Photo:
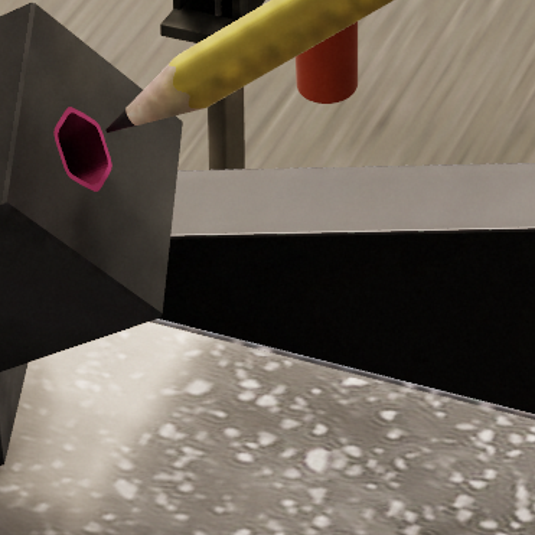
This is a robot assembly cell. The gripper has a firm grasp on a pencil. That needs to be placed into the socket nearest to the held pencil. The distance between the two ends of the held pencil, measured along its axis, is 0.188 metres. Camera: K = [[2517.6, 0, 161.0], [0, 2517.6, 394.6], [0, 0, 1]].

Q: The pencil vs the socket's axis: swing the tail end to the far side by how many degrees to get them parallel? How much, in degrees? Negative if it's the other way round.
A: -11

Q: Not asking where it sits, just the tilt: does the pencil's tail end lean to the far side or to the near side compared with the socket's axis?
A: Far side

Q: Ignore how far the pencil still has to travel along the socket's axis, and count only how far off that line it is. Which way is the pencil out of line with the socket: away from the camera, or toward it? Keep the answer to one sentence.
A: It is out of line away from the camera.

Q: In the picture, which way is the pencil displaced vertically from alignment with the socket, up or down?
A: Up

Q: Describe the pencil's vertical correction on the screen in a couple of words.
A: Move it down

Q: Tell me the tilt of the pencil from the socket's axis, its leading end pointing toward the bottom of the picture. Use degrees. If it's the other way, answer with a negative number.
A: 8
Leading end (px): [106, 131]
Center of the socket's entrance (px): [83, 149]
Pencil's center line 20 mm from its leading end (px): [239, 53]
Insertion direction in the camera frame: [-0.77, 0.24, 0.58]
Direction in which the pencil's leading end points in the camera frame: [-0.80, 0.41, 0.43]
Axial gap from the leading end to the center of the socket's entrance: 2.7 mm
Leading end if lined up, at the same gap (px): [100, 142]
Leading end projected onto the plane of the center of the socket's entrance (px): [90, 137]
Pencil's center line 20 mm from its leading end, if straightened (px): [236, 79]
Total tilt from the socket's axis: 13°
